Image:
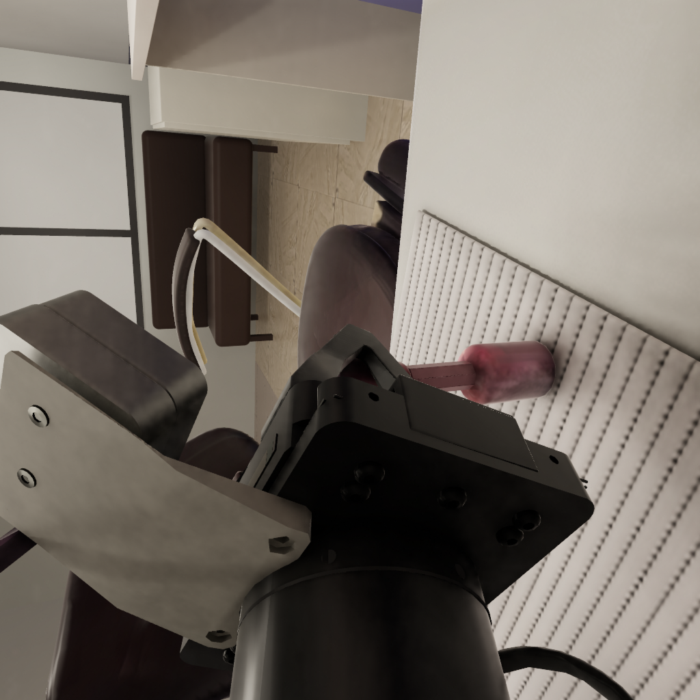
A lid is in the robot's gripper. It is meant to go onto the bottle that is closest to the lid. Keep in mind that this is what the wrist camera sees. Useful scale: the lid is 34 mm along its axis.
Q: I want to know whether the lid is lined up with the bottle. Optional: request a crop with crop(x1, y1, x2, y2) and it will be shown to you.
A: crop(290, 320, 430, 460)
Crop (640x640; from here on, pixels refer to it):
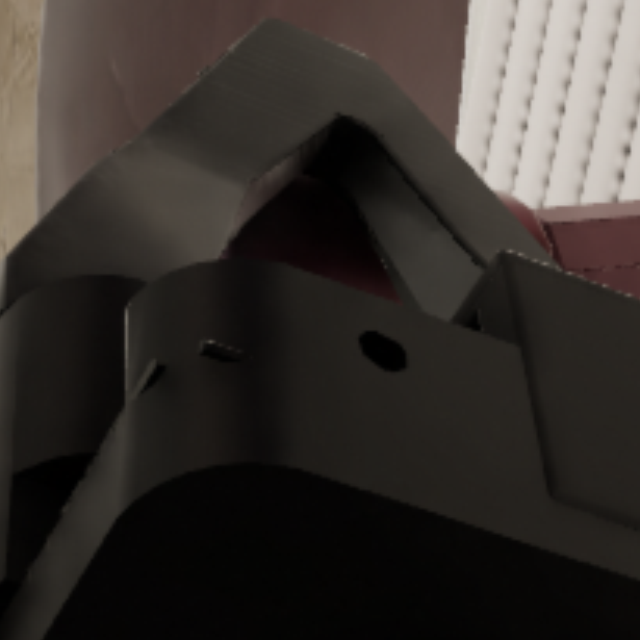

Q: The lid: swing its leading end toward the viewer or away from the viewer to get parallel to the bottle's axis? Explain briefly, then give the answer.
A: If it were straight, the lid would be seen about 63° from end-on
It's seen about 51° from end-on
Its rear end leans 63 - 51 = 12° toward the viewer, so its leading end points away from the viewer
=> Toward

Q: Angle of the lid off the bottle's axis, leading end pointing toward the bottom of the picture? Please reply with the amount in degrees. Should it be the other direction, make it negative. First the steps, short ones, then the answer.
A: Leading end at [499, 281]
20 mm back along its center line: [316, 261]
If it were straight, that would be at [293, 301]
The difference has a component of 36.7 px toward the top of the picture
At about 11.74 px/mm, that's 36.7 / 11.74 = 3.1 mm
Its rear end leans asin(3.1 / 20) = 9° that way, so its leading end points toward the bottom of the picture
=> 9

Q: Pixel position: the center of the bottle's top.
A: [532, 277]

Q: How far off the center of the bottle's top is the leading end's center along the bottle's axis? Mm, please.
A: 3.4 mm

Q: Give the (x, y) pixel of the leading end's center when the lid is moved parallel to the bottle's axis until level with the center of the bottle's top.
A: [533, 278]

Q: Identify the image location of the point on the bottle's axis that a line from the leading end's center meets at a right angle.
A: [498, 281]
